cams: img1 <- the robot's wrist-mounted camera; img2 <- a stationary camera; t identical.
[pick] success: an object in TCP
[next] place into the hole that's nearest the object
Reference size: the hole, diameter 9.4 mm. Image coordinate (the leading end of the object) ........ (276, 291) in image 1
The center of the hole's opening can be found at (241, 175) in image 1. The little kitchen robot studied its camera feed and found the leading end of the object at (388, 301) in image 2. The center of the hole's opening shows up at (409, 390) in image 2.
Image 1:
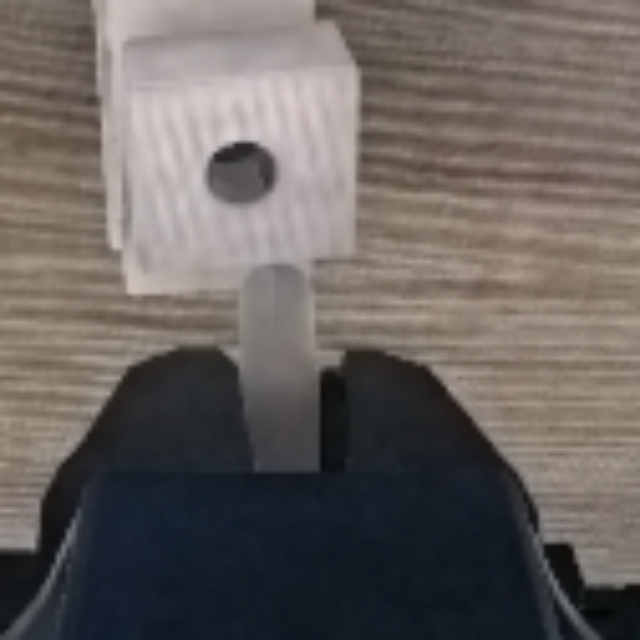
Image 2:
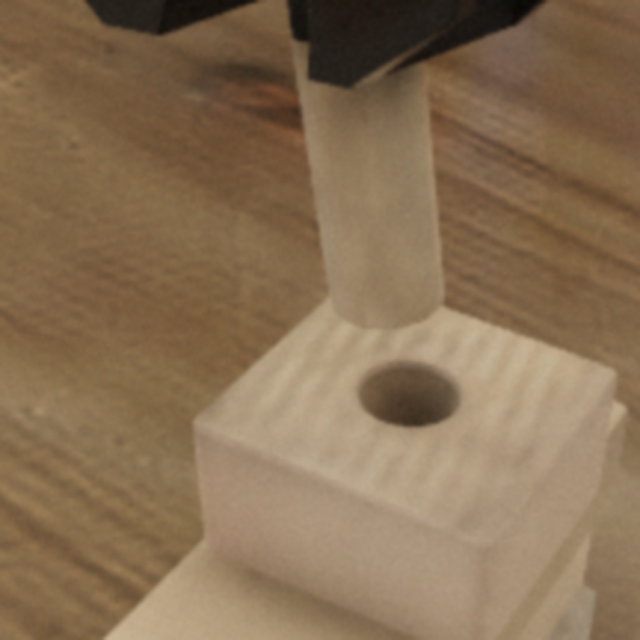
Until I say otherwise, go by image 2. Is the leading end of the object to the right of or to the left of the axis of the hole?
Left

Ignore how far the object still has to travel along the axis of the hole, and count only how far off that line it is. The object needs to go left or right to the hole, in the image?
Right

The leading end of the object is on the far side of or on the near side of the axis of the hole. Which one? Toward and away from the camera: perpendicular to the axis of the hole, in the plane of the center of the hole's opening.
Near side

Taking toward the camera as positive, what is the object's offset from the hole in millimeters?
8.6 mm

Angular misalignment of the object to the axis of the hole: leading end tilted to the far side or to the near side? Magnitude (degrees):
3° to the near side

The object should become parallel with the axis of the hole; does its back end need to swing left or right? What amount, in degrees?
7° right
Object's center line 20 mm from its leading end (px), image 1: (279, 385)
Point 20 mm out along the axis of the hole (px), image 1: (262, 252)
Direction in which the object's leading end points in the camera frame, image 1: [0.06, -0.36, 0.93]
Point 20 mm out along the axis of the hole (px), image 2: (415, 204)
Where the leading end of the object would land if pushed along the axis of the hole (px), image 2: (385, 448)
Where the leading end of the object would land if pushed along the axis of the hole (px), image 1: (259, 229)
